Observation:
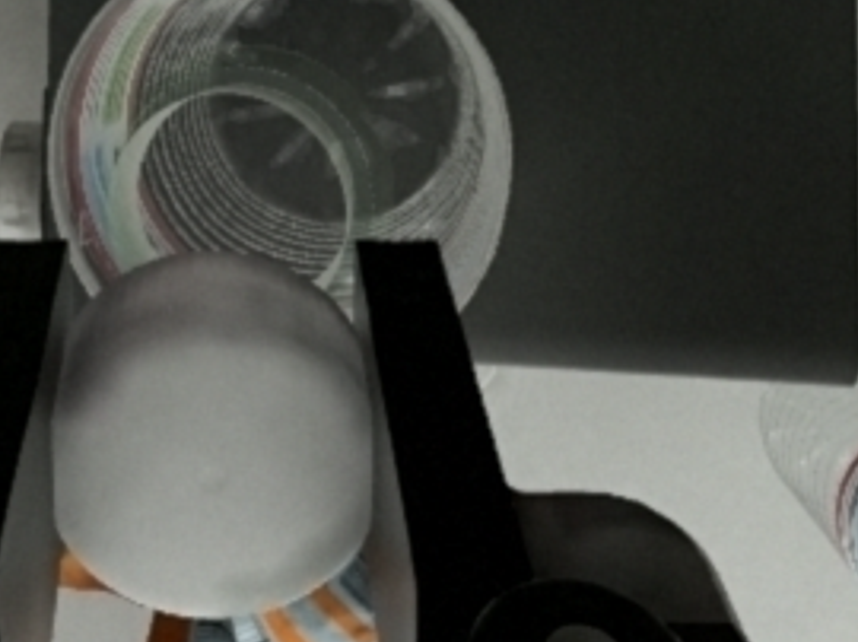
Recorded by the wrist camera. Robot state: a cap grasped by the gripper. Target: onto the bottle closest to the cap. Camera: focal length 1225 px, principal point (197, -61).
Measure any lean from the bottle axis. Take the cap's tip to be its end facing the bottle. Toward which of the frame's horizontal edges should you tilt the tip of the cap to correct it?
Toward the bottom edge
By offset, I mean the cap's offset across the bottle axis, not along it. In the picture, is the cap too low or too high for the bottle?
It's too low in the picture.
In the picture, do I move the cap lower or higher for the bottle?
Move it higher in the picture.
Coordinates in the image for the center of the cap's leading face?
(212, 394)
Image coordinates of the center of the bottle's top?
(239, 198)
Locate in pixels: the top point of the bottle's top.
(239, 65)
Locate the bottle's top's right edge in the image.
(372, 202)
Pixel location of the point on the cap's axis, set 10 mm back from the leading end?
(211, 472)
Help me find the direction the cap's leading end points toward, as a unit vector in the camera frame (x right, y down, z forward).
[0.02, -0.24, 0.97]
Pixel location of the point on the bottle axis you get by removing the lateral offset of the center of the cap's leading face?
(198, 245)
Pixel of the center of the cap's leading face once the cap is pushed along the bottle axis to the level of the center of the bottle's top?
(251, 318)
